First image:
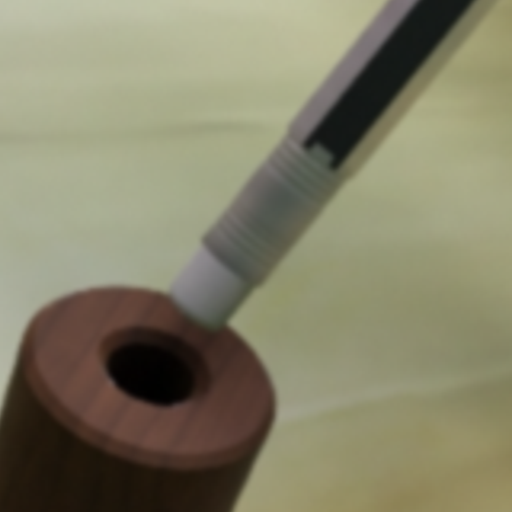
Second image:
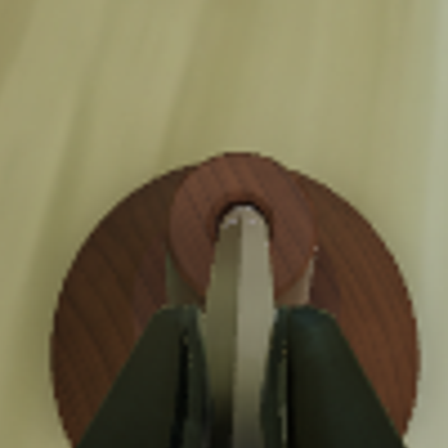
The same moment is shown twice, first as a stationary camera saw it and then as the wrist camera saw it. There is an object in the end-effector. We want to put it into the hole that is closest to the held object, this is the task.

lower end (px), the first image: (190, 313)
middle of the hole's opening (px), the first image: (154, 365)
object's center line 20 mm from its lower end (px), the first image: (319, 153)
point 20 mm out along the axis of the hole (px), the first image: (216, 204)
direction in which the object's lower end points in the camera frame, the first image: [-0.63, 0.76, 0.18]
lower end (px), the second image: (243, 227)
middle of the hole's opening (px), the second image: (240, 223)
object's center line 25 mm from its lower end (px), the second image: (242, 249)
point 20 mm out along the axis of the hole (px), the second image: (243, 173)
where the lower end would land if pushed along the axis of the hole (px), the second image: (242, 241)
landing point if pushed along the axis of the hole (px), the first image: (173, 355)
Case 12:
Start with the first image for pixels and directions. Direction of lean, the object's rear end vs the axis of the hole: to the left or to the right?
right
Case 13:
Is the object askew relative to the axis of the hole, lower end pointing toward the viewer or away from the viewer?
toward
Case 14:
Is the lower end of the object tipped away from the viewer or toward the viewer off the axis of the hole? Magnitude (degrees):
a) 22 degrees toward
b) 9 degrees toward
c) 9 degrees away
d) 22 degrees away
a
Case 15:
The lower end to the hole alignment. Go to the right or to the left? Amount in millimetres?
1.4 mm left
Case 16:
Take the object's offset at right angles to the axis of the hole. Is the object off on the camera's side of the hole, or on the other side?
the other side
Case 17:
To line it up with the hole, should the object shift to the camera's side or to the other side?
the camera's side
